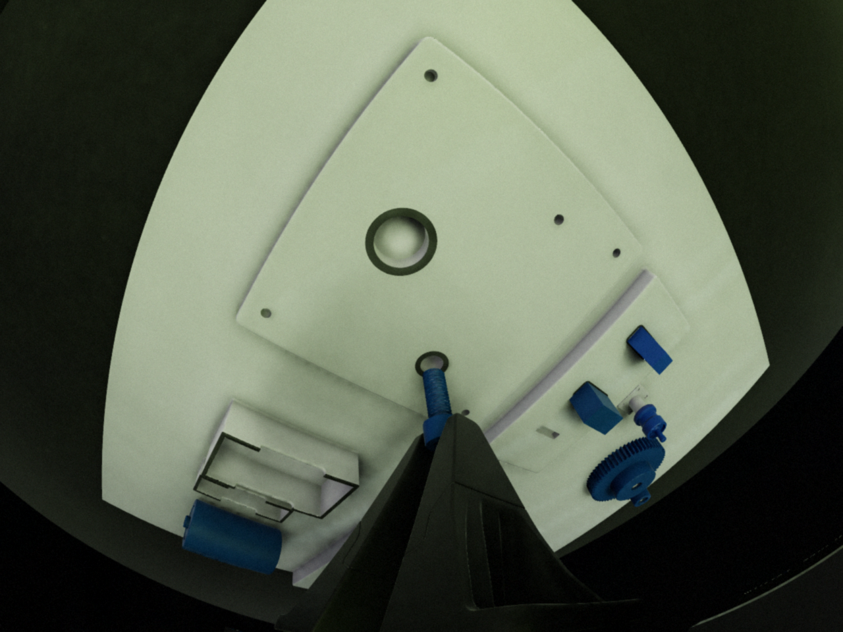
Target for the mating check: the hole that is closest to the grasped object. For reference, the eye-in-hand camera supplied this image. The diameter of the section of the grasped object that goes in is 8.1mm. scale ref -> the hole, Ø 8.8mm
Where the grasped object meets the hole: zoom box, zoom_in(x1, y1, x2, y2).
zoom_in(350, 310, 480, 440)
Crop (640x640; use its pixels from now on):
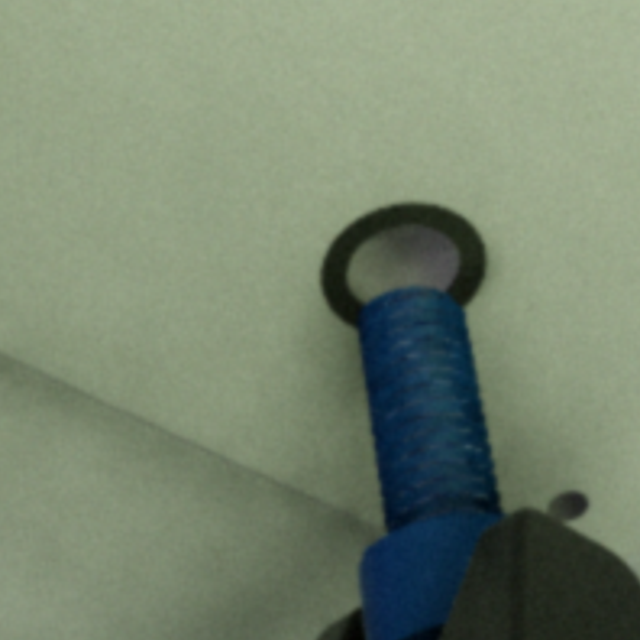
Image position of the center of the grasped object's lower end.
x=411, y=318
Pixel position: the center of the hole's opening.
x=404, y=271
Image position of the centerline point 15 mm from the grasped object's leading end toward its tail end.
x=439, y=490
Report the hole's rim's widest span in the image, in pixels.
115 px
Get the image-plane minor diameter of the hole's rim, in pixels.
89 px
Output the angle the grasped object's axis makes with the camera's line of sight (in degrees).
54 degrees
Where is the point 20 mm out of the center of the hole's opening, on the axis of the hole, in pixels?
x=452, y=451
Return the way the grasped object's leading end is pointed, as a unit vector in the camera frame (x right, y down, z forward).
[-0.11, -0.70, 0.71]
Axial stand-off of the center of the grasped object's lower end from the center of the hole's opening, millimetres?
5.2 mm
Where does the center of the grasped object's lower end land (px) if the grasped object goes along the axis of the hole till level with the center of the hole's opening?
x=399, y=275
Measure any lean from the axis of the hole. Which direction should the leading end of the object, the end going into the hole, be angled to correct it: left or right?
left
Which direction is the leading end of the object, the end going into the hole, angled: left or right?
right
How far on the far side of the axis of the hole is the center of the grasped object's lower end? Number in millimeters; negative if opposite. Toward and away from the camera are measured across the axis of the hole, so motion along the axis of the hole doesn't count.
0.3
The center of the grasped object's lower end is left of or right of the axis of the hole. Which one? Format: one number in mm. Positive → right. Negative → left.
-0.4
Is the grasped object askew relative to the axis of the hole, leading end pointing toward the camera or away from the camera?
Toward
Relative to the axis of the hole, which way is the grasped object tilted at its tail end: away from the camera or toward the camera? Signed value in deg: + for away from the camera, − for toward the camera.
13
